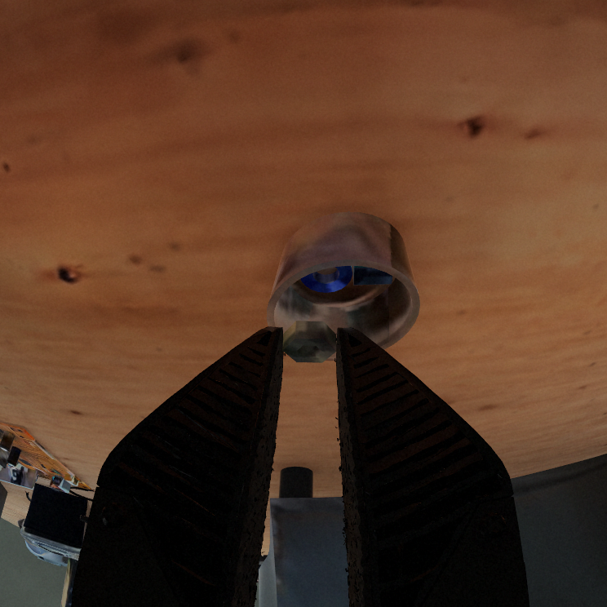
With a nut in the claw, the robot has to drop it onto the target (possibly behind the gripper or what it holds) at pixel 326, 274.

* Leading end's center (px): (309, 334)
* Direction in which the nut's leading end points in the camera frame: [0.04, -0.71, 0.71]
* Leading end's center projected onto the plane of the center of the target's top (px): (309, 261)
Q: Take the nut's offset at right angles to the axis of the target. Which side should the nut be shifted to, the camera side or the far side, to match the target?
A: The far side, 5.2 mm.
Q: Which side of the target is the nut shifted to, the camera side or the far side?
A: The camera side, 5.2 mm.
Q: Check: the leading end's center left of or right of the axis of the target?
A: Left
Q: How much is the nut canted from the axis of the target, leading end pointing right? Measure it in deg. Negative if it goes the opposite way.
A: +1
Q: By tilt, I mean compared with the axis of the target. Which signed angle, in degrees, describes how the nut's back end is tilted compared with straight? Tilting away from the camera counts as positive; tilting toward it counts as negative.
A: +5°
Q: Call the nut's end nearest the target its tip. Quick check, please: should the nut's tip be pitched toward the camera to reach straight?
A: No
